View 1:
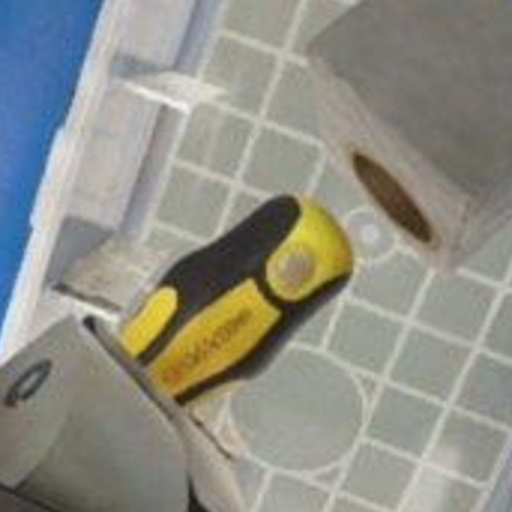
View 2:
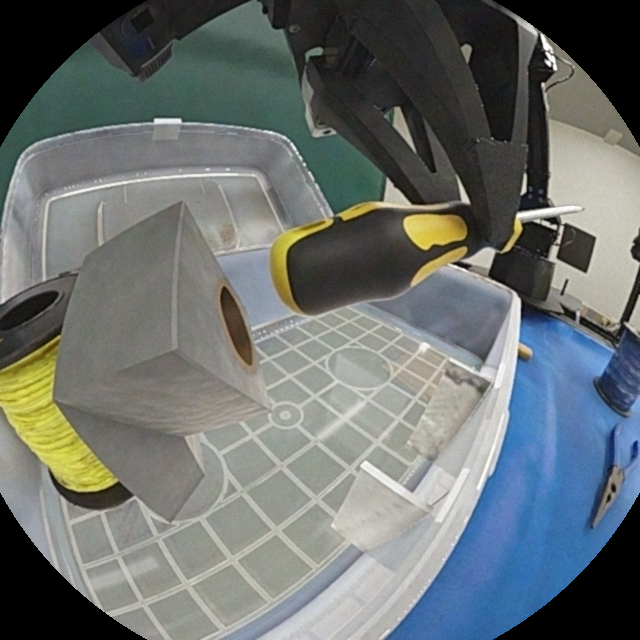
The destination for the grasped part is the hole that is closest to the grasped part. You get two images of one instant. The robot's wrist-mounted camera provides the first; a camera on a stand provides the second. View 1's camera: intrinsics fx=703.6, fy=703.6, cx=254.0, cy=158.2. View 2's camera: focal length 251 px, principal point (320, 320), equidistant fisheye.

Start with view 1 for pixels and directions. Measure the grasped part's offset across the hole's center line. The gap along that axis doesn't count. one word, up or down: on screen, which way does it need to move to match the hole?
down
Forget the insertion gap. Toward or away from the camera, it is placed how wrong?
Too much toward the camera
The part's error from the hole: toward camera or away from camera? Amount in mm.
Toward camera, 14 mm.
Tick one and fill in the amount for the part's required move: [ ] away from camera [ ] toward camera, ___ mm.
Away from camera, 14 mm
